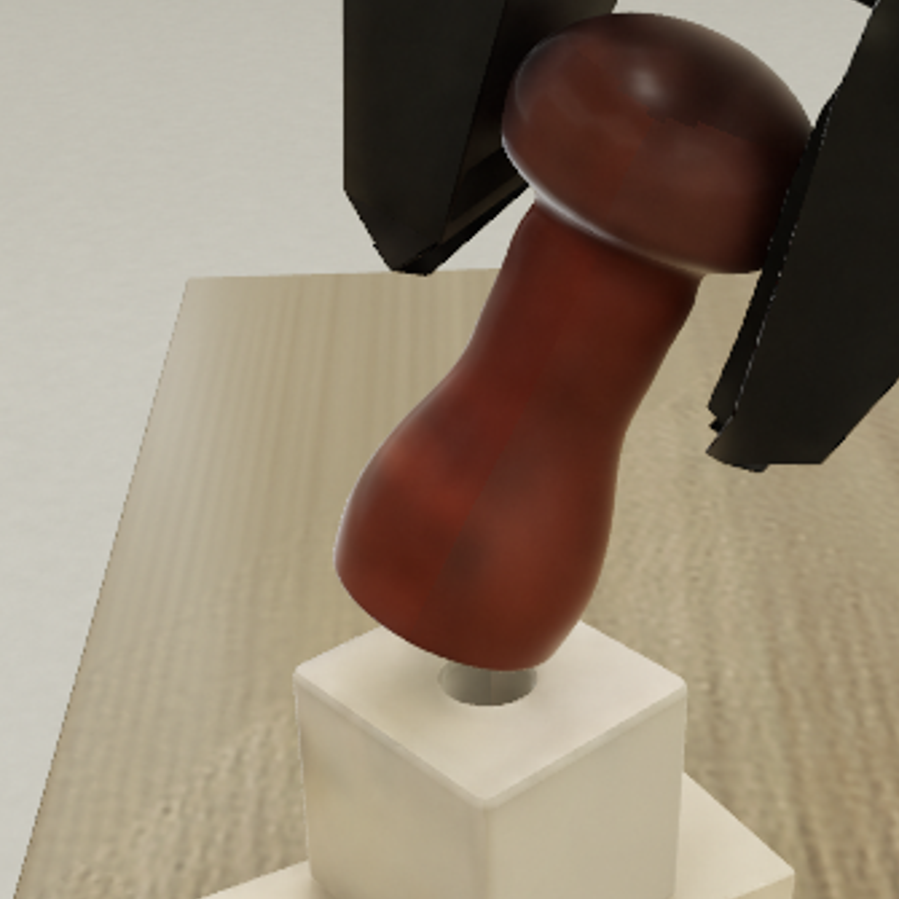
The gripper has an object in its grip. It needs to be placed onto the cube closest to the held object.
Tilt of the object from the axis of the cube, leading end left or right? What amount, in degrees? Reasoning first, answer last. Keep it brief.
Leading end at [444, 600]
50 mm back along its center line: [677, 117]
If it were straight, that would be at [430, 81]
The difference has a component of 248.2 px right
At about 12.13 px/mm, that's 248.2 / 12.13 = 20.5 mm
Its rear end leans asin(20.5 / 50) = 24° that way, so its leading end points left
So: 24 degrees left
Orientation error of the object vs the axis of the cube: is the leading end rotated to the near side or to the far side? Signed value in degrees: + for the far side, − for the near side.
-3
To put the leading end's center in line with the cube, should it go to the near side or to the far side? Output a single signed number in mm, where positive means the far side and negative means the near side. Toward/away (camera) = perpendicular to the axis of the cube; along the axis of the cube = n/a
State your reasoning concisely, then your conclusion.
Leading end at [444, 600], cube at [489, 673]
Gap along the axis ≈ 10.9 mm
Pushed straight on, it lands at [446, 693]
Its miss has a component of 19.4 px to the near side
Scale that way ≈ 5.59 px/mm
Offset = 19.4 / 5.59 = 3.5 mm
So: 3.5
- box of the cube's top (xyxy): [285, 566, 699, 799]
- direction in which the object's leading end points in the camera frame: [-0.37, 0.78, 0.51]
